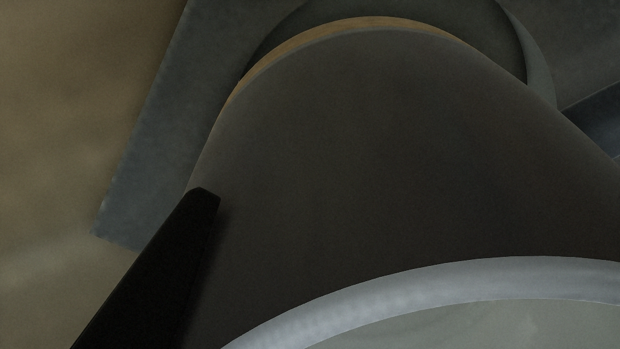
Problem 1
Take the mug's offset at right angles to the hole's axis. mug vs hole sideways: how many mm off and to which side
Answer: 7 mm, left
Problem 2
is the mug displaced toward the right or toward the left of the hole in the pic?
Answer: toward the left
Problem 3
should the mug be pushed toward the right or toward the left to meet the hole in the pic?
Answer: toward the right
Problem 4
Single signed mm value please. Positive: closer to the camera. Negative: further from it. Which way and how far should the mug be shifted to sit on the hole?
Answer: 4
